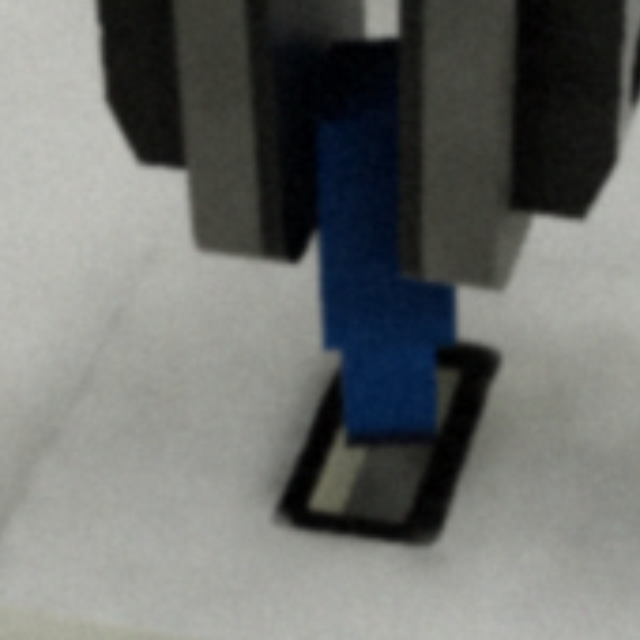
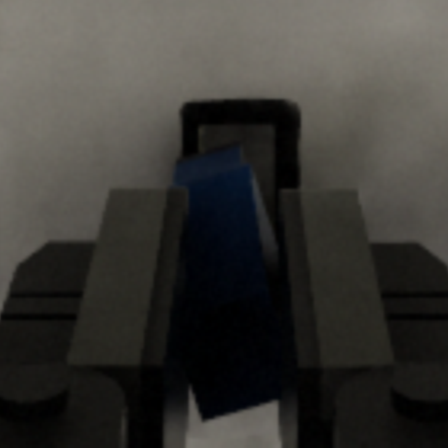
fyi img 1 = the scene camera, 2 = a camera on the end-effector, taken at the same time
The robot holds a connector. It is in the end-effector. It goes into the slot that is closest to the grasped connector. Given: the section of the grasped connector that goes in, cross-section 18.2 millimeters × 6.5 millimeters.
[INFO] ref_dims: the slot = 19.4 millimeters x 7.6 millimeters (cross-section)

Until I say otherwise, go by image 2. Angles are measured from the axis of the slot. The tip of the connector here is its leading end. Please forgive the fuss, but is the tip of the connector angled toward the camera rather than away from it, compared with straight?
Yes
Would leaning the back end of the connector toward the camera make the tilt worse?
No
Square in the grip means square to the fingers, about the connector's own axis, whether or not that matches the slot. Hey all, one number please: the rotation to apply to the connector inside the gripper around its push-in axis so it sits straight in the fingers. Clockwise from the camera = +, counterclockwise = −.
17.4°
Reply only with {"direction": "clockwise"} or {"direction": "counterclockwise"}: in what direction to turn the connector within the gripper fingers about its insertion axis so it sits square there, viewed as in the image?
{"direction": "clockwise"}
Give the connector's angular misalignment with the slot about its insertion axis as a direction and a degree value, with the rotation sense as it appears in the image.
anticlockwise 16.7 deg
